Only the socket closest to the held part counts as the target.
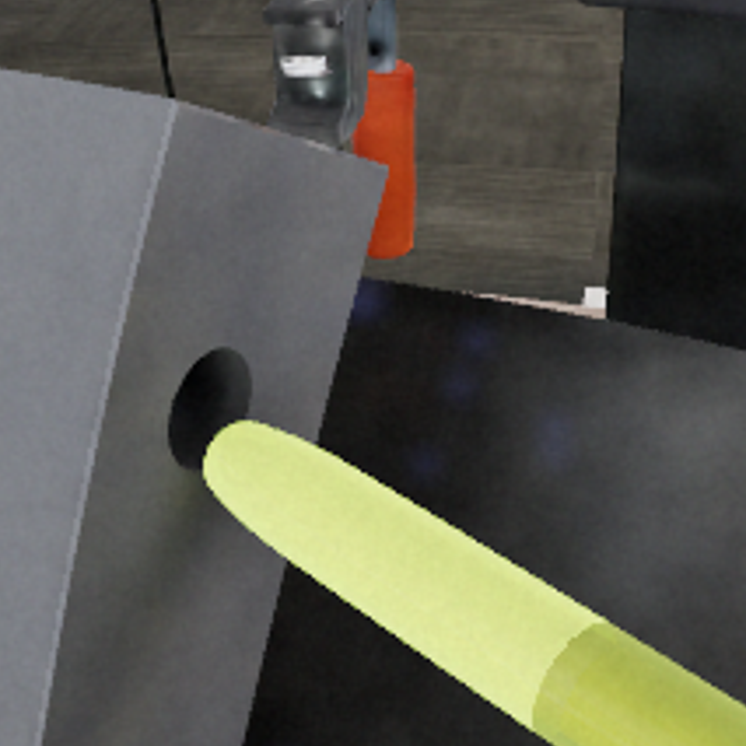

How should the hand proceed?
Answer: Swing the held part's rear end 9° toward the top of the picture and 9° away from the viewer, pivoting on its leading end. Shift the held part 4 mm toward the top of the picture and 4 mm toward the viewer. Then slide it straight in.

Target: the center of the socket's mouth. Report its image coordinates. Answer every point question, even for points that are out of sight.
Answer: x=211, y=409

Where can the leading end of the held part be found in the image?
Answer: x=230, y=454

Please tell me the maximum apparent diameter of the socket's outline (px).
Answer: 129 px

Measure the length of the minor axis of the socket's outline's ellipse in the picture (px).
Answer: 74 px

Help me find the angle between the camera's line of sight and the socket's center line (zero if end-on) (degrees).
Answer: 55°

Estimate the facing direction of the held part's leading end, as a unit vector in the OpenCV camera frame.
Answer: [-0.73, -0.47, 0.50]

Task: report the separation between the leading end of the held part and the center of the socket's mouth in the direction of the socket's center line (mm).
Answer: 2 mm

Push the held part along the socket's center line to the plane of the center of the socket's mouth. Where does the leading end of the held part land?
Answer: x=216, y=448
